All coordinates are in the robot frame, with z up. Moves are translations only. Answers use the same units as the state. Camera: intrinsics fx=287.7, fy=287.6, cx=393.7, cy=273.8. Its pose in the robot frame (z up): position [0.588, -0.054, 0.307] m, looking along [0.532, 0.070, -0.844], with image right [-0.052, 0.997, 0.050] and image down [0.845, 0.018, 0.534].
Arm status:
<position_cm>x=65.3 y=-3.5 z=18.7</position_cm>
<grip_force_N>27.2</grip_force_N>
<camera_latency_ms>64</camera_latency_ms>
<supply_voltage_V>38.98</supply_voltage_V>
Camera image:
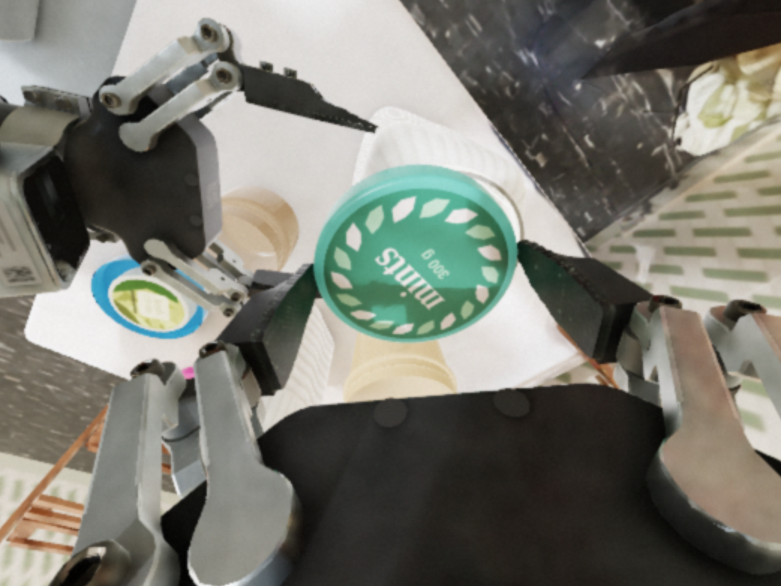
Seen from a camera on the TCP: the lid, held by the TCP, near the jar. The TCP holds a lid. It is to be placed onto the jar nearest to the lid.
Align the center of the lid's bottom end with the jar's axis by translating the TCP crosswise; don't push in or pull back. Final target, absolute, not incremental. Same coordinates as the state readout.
x=65.8 y=-1.7 z=18.7
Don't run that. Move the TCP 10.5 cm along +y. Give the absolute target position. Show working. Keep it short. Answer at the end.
Now at x=65.3 y=-3.5 z=18.7
Move by x=0.0 y=10.5 z=0.0
x: 65.3 + 0.0 = 65.3
y: -3.5 + 10.5 = 7.0
z: 18.7 + 0.0 = 18.7
Answer: x=65.3 y=7.0 z=18.7
